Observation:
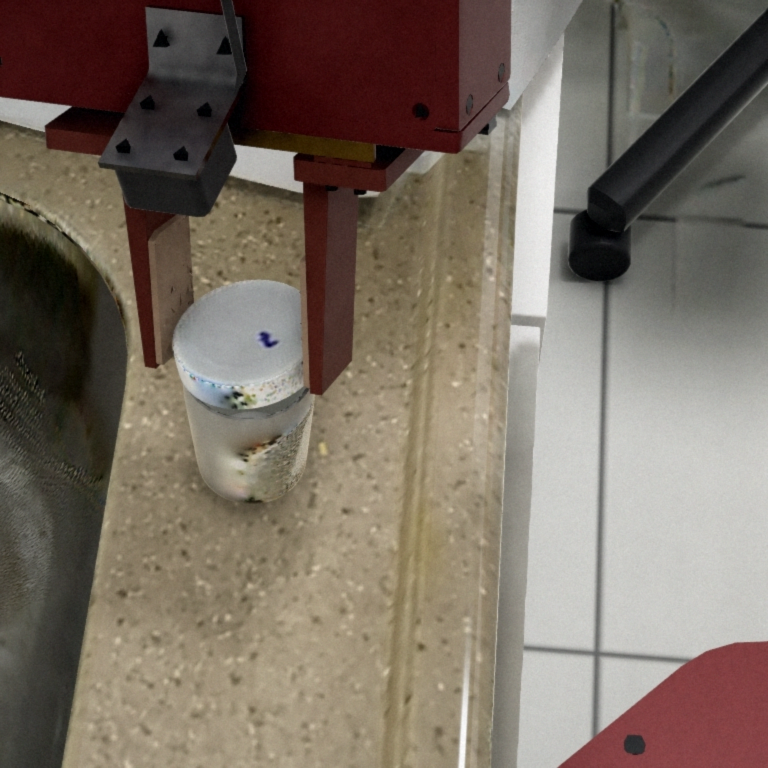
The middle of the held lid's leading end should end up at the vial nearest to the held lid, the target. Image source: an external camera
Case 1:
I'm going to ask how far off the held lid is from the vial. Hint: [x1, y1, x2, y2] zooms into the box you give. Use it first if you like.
[130, 220, 370, 460]
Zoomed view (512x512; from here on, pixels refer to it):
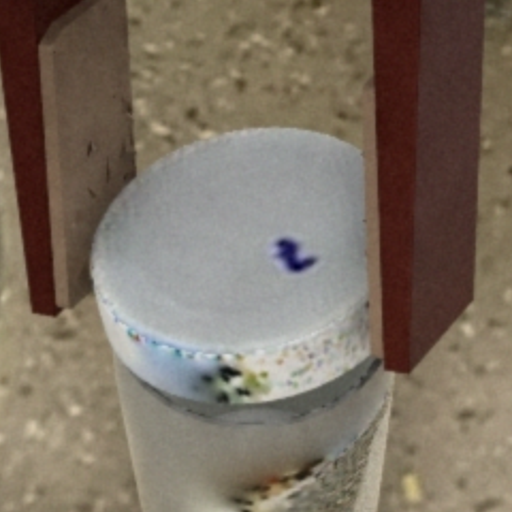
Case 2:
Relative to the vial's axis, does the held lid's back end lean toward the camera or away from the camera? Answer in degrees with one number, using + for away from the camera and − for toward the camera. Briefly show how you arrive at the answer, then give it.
If it were straight, the held lid would be seen about 35° from end-on
It's seen about 45° from end-on
Its back end leans 45 - 35 = 10° away from the camera, so its leading end points toward the camera
Final answer: 10
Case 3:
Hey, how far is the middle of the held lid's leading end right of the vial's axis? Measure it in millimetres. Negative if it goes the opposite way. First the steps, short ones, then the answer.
Leading end at (259, 288), vial at (253, 306)
Gap along the axis ≈ 5.4 mm
Pushed straight on, it lands at (260, 311)
Its miss has a component of 6.2 px right
Scale that way ≈ 7.41 px/mm
Offset = 6.2 / 7.41 = 0.8 mm
Final answer: 0.8
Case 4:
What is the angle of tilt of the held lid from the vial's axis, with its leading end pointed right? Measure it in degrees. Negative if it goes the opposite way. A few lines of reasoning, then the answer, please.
Leading end at (259, 288)
10 mm back along its center line: (245, 236)
If it were straight, that would be at (257, 245)
The difference has a component of 11.6 px left
At about 7.56 px/mm, that's 11.6 / 7.56 = 1.5 mm
Its back end leans asin(1.5 / 10) = 9° that way, so its leading end points right
Final answer: 9
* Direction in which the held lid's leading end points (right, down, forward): [0.14, 0.68, 0.72]
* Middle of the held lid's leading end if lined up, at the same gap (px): (252, 284)
